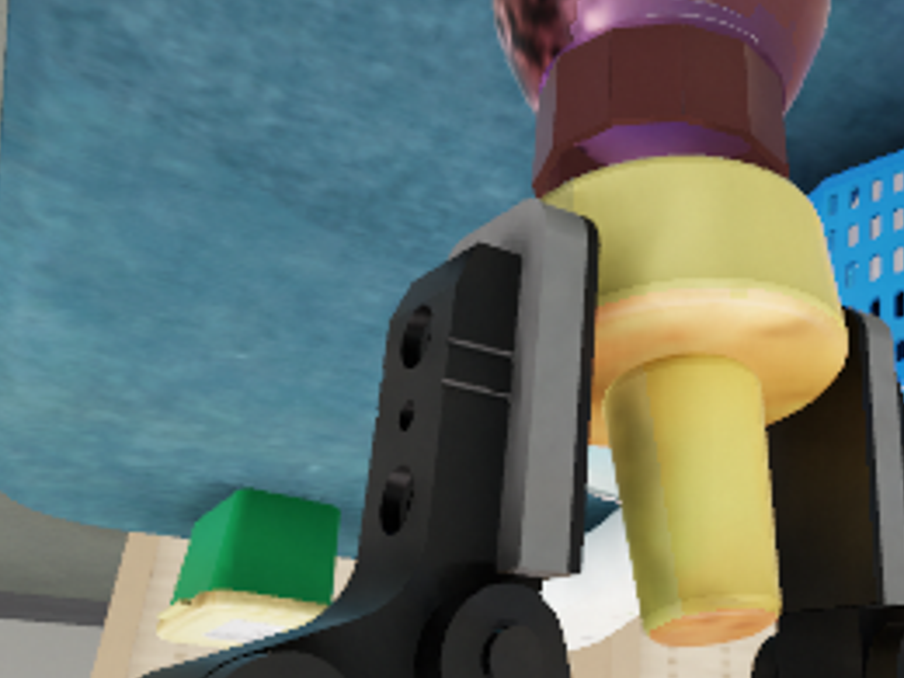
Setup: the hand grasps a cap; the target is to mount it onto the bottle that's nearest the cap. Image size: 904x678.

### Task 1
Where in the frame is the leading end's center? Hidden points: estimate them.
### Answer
[662, 249]
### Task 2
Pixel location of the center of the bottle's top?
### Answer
[663, 196]
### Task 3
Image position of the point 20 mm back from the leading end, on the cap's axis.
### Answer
[681, 390]
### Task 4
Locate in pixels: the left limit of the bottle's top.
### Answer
[533, 196]
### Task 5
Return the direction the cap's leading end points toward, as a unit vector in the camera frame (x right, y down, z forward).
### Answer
[-0.14, -0.84, 0.53]
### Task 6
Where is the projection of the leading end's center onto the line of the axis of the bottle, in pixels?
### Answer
[663, 266]
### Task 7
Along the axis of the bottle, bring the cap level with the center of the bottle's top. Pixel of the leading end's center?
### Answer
[662, 178]
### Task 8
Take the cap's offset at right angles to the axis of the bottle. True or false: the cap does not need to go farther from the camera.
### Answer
False
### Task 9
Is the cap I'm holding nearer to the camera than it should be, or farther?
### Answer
It's nearer than it should be.
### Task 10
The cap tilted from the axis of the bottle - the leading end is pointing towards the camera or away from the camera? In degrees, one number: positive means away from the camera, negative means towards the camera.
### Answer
1
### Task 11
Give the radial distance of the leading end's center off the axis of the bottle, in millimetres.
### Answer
4.3
